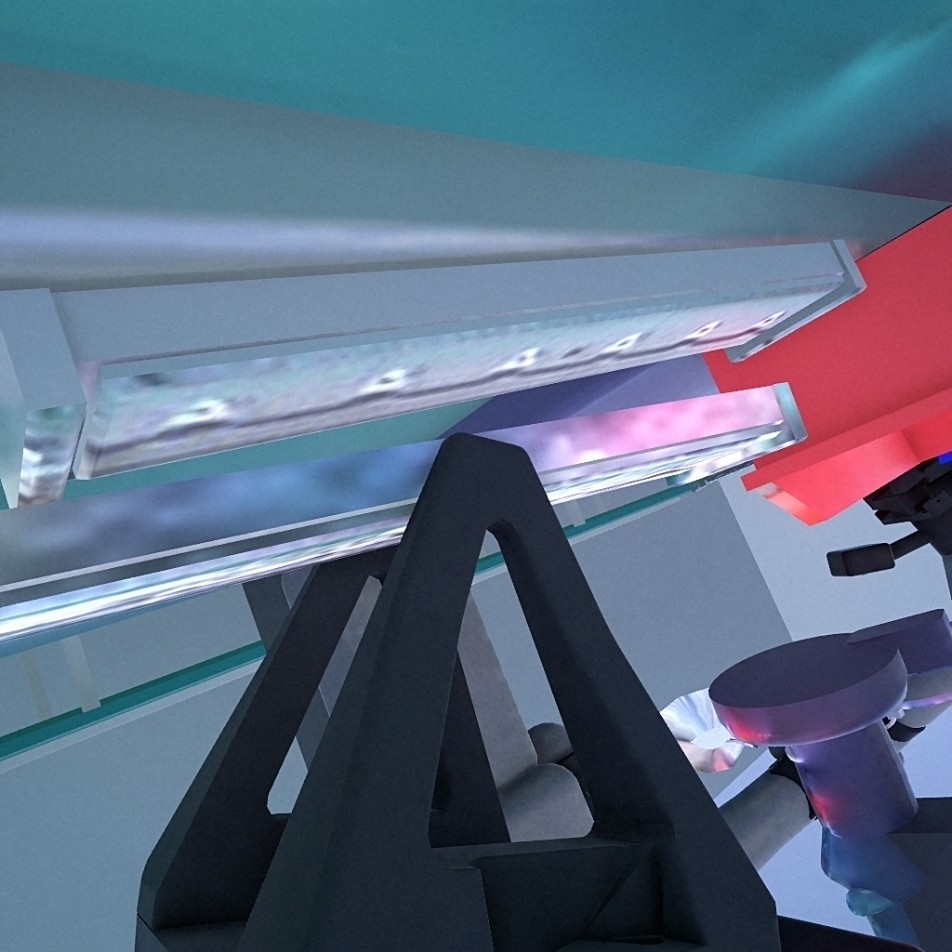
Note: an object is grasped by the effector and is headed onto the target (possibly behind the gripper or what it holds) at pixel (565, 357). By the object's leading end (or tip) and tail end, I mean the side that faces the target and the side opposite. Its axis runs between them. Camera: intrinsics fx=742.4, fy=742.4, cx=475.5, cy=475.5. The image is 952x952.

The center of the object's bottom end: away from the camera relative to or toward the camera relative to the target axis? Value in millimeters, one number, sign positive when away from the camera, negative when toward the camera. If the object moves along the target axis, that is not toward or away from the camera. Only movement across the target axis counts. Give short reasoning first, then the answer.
Leading end at (414, 468), target at (565, 357)
Gap along the axis ≈ 9.7 mm
Pushed straight on, it lands at (394, 420)
Its miss has a component of 9.0 px toward the camera
Scale that way ≈ 1.32 px/mm
Offset = 9.0 / 1.32 = 6.8 mm
Answer: -6.8
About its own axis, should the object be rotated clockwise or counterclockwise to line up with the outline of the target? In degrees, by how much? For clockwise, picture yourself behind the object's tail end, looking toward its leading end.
clockwise, 1°
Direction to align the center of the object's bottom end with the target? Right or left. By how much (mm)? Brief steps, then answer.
Leading end at (414, 468), target at (565, 357)
Gap along the axis ≈ 9.7 mm
Pushed straight on, it lands at (394, 420)
Its miss has a component of 182.1 px left
Scale that way ≈ 5.3 px/mm
Offset = 182.1 / 5.3 = 34.4 mm
Answer: right, 34.4 mm
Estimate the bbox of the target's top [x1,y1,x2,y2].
[75, 283, 847, 485]
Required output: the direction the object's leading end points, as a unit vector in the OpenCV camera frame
[-0.29, -0.95, 0.14]
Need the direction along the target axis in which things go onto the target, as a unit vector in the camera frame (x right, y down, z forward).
[-0.38, -0.91, 0.14]
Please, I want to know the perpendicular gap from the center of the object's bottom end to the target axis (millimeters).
35.0 mm
